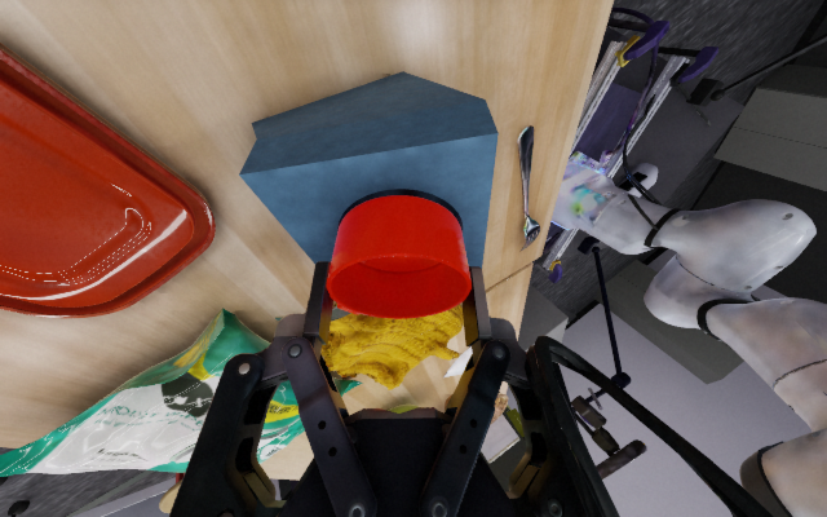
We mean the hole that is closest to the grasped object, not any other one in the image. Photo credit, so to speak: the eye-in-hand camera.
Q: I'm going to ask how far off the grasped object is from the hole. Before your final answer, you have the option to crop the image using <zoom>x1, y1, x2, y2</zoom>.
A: <zoom>320, 90, 540, 310</zoom>
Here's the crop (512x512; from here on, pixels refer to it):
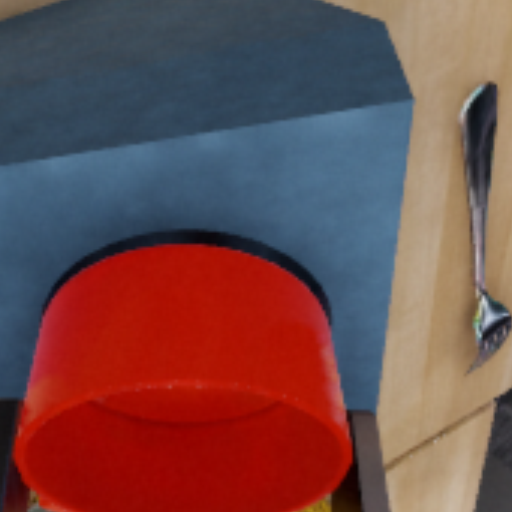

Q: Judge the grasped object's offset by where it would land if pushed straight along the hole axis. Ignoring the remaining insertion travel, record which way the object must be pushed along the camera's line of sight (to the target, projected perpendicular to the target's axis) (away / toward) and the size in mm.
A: Away, 4.1 mm

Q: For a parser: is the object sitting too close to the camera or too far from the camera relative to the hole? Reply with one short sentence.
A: It is too close to the camera.

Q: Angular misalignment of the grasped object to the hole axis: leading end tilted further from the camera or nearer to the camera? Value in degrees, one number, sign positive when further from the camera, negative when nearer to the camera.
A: -1
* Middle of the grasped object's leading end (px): (187, 344)
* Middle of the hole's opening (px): (188, 341)
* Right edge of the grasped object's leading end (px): (325, 344)
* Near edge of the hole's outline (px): (186, 229)
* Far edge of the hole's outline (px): (189, 417)
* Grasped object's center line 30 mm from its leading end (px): (186, 450)
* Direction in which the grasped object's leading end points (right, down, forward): [-0.02, -0.84, 0.55]
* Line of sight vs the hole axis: 51°
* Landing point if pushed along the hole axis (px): (186, 331)
